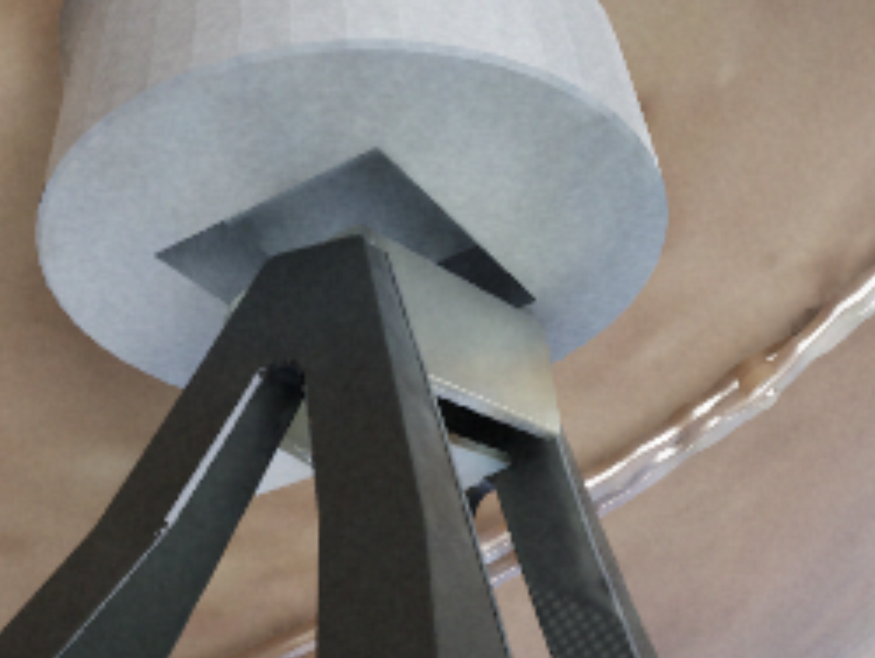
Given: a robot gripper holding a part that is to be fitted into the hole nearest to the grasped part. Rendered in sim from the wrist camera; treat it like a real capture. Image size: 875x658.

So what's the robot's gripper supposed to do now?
Roll the part 11 degrees clockwise, as seen from its back end. Shift the part 3.8 mm left and 5.5 mm to the near side. Then guide it straight in.

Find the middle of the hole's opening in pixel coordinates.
(354, 280)

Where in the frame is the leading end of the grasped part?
(386, 307)

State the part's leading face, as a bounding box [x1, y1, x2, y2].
[226, 214, 538, 377]

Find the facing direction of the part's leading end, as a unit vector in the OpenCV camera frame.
[0.02, -0.76, 0.65]

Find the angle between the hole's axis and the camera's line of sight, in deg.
57 degrees

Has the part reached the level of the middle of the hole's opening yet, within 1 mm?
Yes

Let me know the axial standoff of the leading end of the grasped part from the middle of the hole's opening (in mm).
0.7 mm
